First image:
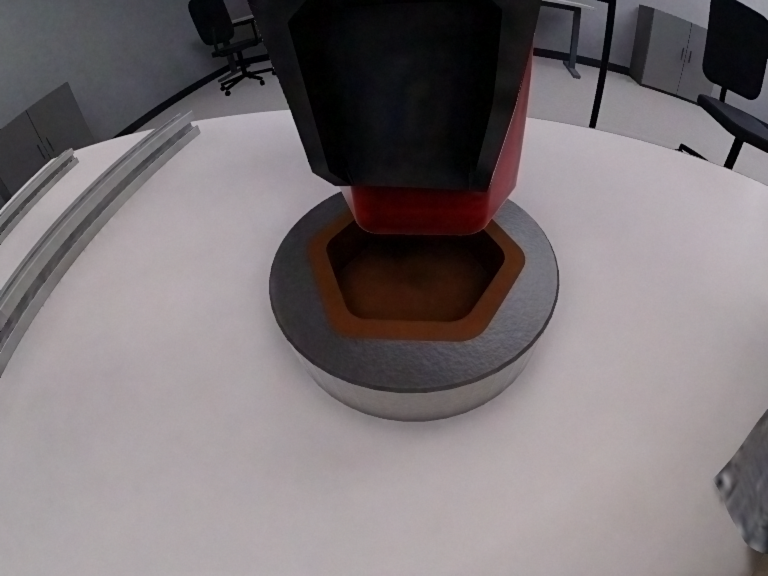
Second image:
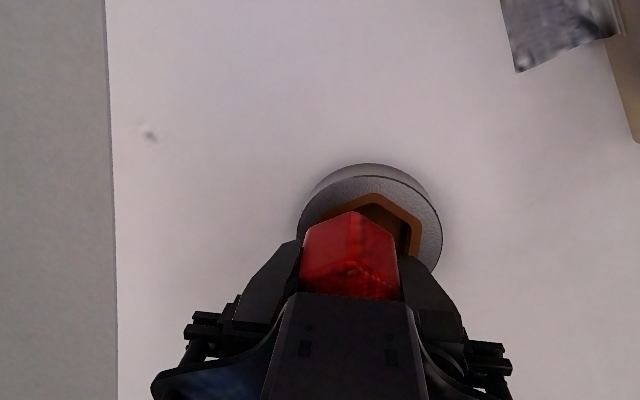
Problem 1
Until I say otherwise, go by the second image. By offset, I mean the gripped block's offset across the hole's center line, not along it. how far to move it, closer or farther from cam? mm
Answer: farther, 3.1 mm
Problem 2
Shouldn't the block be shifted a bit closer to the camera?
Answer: No
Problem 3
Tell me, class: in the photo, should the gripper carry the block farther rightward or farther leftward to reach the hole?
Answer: It should carry it farther rightward.
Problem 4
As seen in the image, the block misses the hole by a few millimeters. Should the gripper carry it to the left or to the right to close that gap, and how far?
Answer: To the right, 9.2 mm
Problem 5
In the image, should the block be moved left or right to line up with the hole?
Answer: Right
